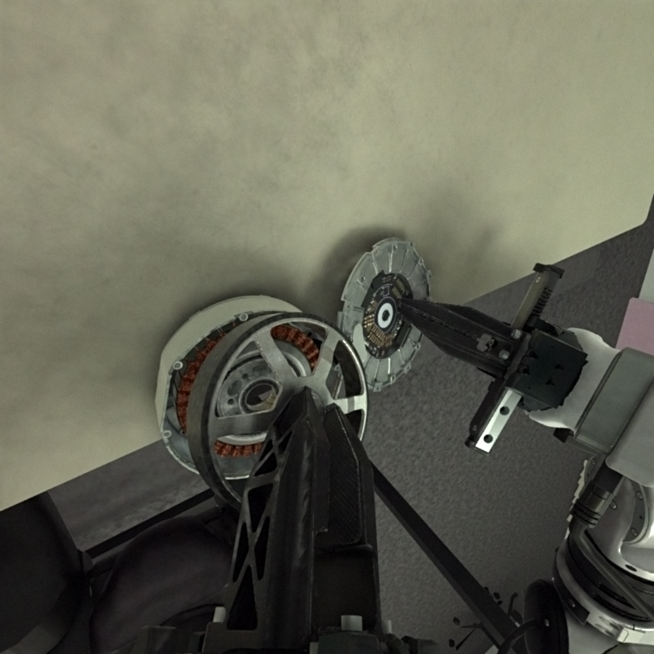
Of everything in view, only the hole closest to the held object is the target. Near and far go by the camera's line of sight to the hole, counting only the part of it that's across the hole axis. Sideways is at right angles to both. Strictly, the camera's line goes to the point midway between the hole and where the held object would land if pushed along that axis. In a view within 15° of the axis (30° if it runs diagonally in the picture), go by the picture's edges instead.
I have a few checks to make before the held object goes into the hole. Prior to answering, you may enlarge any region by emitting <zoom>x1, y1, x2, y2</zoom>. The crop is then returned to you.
<zoom>210, 360, 310, 460</zoom>
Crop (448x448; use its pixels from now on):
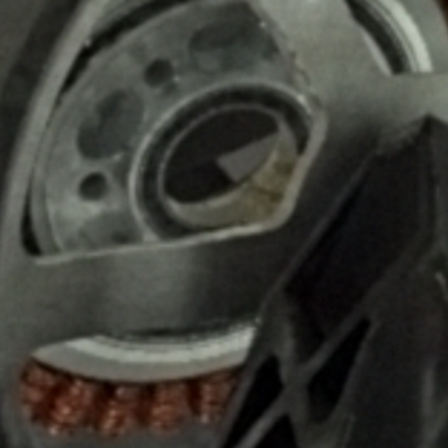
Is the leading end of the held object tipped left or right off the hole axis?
Left
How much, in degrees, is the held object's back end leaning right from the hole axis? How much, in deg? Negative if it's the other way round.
21
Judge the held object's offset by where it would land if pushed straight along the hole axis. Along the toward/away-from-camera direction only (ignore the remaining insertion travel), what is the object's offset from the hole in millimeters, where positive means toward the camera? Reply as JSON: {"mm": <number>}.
{"mm": 2.3}
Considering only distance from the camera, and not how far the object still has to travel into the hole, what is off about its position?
It is too close to the camera
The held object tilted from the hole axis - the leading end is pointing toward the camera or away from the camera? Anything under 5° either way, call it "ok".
Away
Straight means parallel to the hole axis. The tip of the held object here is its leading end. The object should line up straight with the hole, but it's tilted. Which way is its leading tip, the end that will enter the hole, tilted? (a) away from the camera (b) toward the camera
a
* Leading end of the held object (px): (265, 199)
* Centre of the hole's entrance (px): (229, 168)
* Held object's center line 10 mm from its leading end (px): (317, 212)
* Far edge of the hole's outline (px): (257, 211)
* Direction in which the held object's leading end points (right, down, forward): [-0.65, 0.04, 0.76]
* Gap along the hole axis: 11.0 mm
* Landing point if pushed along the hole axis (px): (231, 147)
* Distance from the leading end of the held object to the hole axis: 2.7 mm
